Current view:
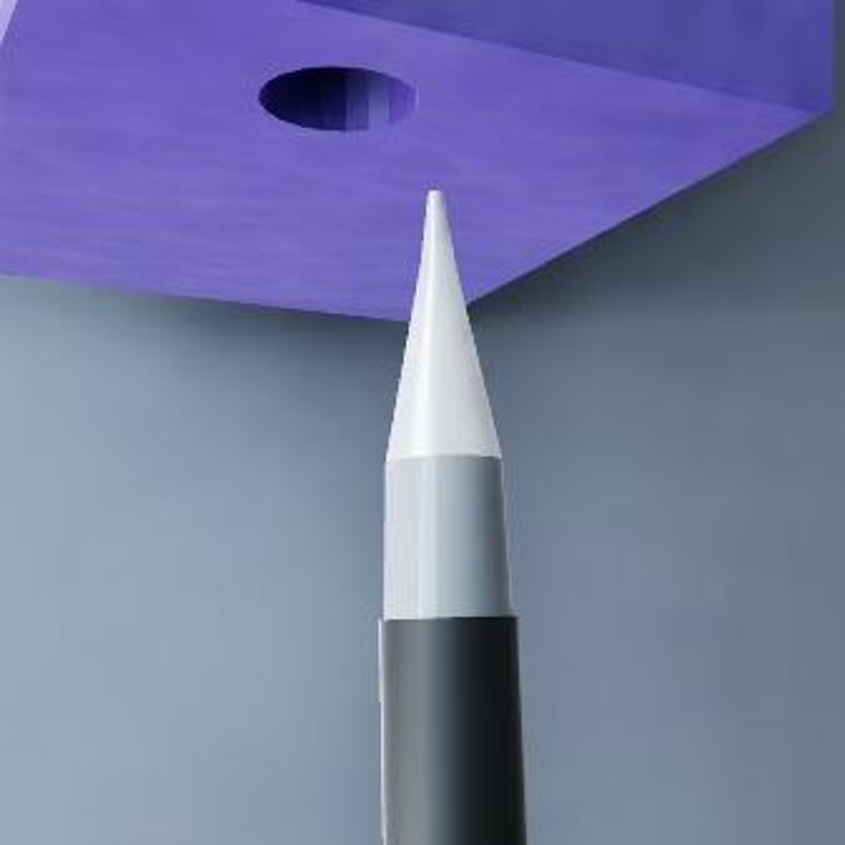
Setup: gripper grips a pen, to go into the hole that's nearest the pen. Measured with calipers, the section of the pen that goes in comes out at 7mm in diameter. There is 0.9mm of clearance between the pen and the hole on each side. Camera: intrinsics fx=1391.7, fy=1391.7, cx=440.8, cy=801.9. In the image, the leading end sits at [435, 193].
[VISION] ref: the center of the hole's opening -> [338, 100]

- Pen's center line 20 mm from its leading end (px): [446, 549]
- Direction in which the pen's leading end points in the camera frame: [-0.03, -0.99, -0.12]
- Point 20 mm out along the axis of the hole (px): [341, 461]

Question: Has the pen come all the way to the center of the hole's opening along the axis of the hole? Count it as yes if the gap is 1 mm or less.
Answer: No
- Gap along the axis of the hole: 5.0 mm
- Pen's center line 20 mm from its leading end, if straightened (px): [436, 549]
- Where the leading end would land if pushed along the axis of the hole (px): [435, 101]
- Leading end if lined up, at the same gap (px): [339, 192]

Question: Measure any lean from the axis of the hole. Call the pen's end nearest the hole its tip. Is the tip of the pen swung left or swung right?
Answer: It's swung left.

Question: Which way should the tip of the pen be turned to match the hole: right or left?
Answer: Right

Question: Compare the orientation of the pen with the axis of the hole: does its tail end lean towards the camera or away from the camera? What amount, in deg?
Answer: 1 deg away

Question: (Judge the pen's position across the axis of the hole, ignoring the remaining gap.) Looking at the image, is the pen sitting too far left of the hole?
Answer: No

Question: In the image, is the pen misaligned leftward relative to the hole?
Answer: No
